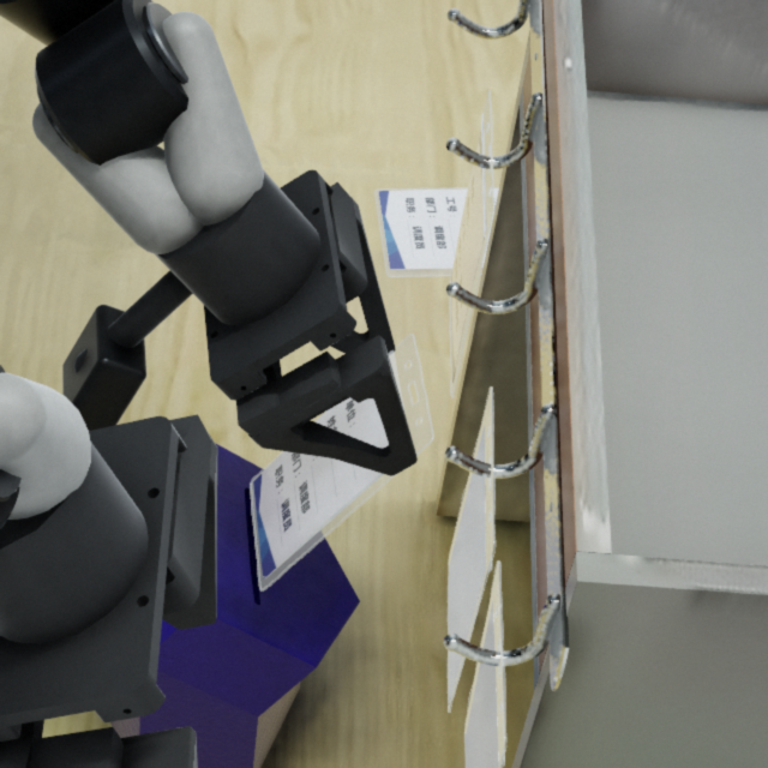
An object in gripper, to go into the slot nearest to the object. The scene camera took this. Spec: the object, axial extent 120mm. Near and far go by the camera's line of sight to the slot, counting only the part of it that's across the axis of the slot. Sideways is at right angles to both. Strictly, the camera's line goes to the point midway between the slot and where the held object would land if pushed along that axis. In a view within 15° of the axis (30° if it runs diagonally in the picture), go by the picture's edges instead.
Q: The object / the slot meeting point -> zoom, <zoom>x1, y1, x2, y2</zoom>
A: <zoom>100, 290, 540, 730</zoom>
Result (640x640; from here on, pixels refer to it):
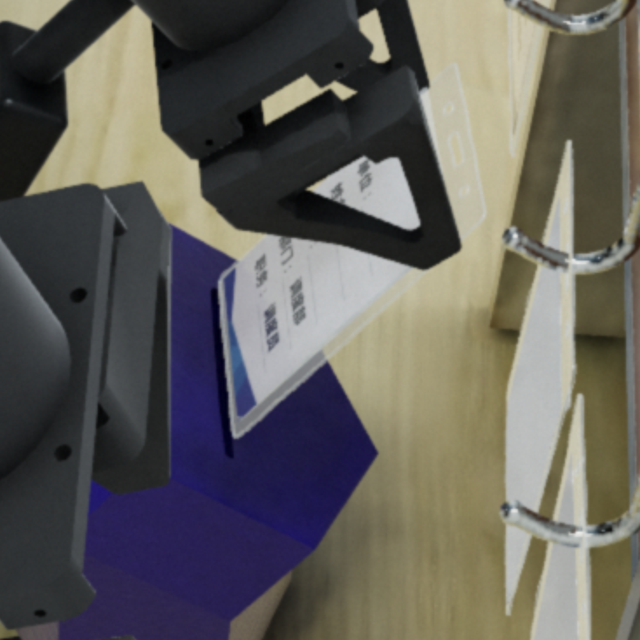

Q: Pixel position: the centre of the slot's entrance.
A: [221, 369]

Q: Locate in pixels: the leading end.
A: [224, 358]

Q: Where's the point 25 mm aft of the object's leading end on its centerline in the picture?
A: [273, 314]

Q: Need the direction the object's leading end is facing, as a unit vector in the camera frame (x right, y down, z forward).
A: [-0.67, 0.60, 0.43]

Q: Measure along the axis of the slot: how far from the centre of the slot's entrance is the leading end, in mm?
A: 14 mm

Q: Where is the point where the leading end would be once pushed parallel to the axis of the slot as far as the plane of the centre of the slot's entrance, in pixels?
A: [197, 383]

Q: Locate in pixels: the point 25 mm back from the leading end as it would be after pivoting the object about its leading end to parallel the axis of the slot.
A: [272, 314]

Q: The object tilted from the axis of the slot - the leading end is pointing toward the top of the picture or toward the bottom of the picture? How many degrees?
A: 1° up

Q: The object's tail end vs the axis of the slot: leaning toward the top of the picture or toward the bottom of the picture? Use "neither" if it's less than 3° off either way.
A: neither

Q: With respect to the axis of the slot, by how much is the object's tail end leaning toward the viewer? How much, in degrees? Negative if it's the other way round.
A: -1

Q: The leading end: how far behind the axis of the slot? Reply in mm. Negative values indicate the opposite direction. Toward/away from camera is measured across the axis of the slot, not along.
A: -17
